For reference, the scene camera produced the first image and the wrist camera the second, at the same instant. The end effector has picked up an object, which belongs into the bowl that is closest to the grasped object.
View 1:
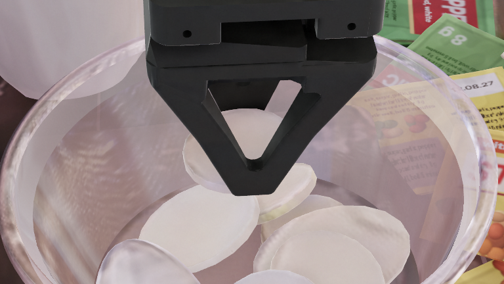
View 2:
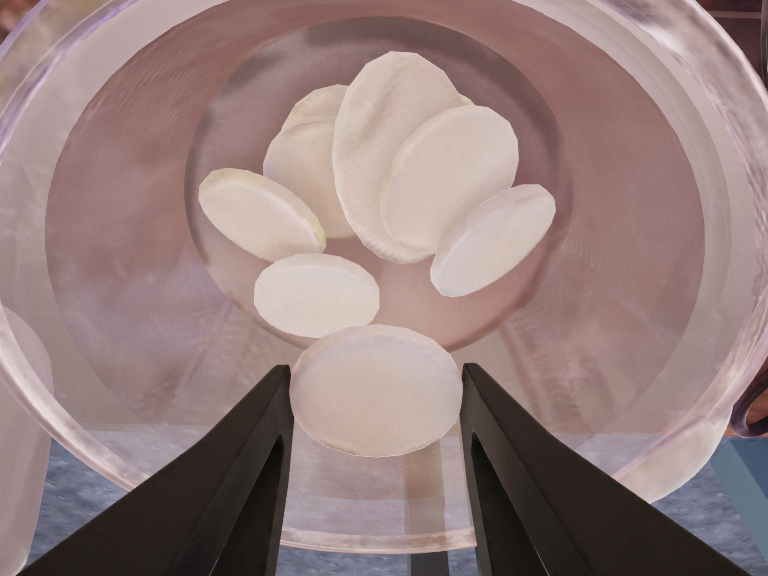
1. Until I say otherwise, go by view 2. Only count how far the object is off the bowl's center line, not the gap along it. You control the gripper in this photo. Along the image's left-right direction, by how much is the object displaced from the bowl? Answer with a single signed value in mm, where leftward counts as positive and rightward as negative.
-0.8 mm
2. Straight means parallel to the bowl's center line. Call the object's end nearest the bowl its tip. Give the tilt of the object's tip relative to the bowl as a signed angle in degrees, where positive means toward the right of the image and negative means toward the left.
-3°
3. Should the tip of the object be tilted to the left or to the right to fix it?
The tip should be tilted to the right.
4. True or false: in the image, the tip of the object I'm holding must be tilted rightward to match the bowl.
True
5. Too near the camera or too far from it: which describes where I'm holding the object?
Too far from it.
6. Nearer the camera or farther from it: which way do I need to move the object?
Nearer the camera.
